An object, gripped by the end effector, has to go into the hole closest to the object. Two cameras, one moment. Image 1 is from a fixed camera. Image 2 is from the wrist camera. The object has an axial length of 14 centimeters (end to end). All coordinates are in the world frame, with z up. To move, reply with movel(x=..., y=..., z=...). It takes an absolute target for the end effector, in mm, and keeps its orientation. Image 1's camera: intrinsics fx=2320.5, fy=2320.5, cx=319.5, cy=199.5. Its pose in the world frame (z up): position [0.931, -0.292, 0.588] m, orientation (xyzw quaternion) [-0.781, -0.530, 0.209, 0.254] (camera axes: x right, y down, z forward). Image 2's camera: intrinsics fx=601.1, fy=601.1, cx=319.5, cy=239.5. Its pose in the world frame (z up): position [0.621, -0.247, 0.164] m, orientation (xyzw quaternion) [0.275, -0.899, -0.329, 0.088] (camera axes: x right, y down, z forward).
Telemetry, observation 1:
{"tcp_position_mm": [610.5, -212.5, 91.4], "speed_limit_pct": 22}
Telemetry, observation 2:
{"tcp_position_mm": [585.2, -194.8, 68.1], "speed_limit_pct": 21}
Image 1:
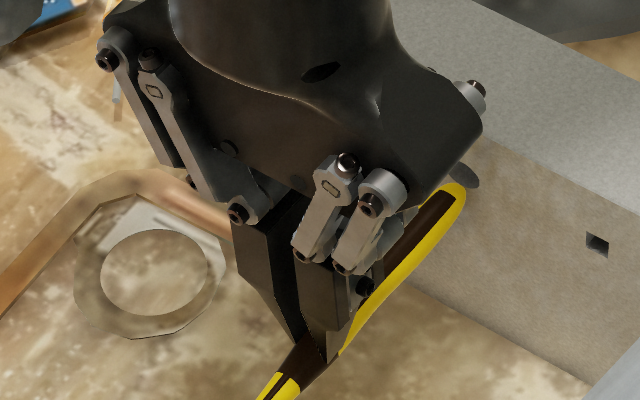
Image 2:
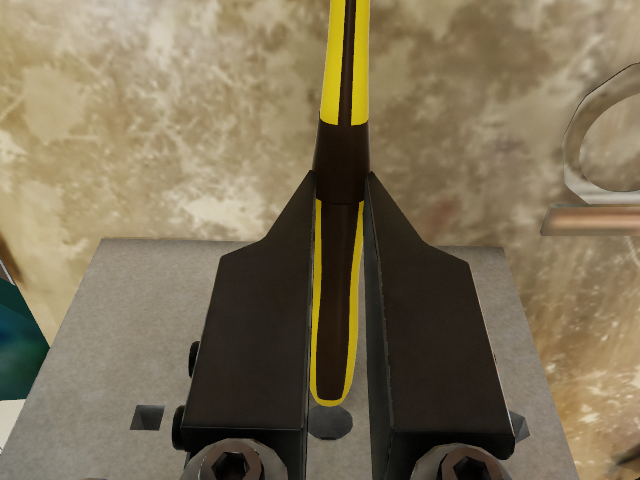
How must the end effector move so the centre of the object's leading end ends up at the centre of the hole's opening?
movel(x=584.8, y=-194.0, z=73.2)
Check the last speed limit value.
21%
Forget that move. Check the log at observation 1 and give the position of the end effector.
[610.5, -212.5, 91.4]
